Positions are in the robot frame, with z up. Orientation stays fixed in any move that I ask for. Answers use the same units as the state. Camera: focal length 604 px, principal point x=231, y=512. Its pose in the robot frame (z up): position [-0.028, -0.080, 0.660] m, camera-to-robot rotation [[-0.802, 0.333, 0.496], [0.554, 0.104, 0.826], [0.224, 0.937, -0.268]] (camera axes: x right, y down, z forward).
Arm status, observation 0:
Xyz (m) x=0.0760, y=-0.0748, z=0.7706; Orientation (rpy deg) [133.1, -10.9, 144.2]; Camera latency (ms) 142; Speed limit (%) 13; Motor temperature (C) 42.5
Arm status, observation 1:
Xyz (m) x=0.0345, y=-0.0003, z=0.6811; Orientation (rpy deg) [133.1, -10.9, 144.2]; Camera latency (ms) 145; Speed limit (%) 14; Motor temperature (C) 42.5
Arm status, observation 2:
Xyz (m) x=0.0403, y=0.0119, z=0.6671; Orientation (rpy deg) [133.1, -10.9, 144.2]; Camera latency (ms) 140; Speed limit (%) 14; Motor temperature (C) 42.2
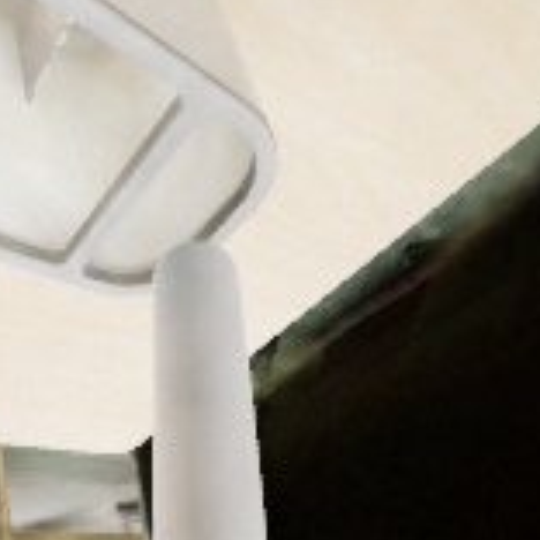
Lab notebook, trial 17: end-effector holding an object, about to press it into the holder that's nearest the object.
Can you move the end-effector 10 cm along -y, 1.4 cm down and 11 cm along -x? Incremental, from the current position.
x=-0.1100, y=-0.1000, z=-0.0140
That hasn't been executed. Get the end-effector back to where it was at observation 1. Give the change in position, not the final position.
x=-0.0058, y=-0.0122, z=0.0140
